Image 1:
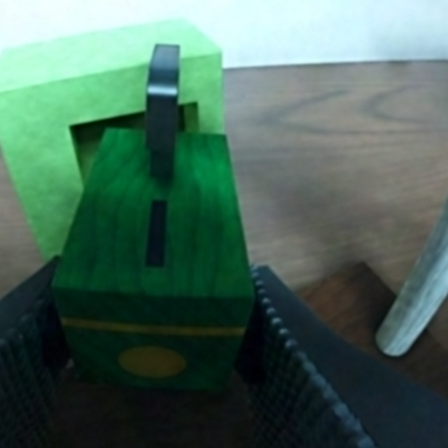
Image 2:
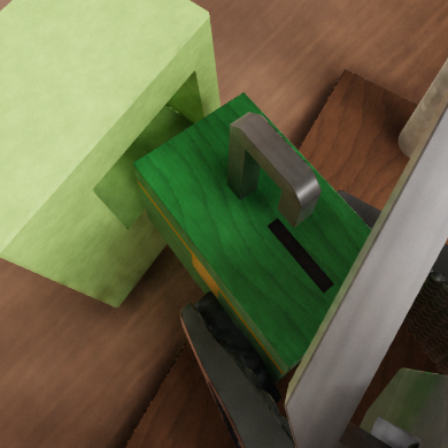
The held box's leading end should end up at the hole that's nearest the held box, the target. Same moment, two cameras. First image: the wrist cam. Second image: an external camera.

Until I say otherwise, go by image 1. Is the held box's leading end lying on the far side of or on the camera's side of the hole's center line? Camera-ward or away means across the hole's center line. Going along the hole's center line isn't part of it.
far side
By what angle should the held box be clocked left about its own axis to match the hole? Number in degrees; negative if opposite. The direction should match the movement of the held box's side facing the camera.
7
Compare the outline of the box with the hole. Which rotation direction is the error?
Clockwise
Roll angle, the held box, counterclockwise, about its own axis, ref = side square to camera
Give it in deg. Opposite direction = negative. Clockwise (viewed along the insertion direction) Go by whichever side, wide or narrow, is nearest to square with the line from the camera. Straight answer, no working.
2
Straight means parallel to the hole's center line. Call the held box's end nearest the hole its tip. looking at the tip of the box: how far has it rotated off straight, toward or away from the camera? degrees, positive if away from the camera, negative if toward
+6°
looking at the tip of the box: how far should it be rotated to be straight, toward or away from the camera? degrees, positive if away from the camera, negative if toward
-6°
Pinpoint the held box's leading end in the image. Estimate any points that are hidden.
(163, 183)
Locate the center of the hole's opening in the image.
(142, 169)
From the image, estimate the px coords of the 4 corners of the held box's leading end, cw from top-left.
(106, 127), (226, 133), (213, 229), (110, 224)
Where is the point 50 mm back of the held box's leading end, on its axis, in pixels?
(153, 333)
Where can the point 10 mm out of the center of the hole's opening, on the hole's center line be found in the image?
(148, 189)
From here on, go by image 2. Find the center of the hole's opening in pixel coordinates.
(159, 156)
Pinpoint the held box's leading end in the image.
(193, 158)
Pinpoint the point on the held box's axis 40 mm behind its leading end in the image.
(293, 279)
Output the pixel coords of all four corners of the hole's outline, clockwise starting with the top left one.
(195, 69), (207, 131), (128, 230), (91, 190)
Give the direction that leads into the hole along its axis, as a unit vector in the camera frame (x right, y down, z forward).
[-0.82, -0.53, 0.22]
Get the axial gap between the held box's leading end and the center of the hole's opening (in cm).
0.7 cm
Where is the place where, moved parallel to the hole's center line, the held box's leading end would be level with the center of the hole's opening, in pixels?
(171, 143)
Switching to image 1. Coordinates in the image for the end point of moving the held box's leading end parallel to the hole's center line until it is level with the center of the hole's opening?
(158, 169)
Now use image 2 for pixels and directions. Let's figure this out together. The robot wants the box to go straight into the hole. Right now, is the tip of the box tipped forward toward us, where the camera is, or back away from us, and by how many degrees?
Back away from us, 7 degrees.
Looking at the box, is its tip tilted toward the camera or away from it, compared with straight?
away
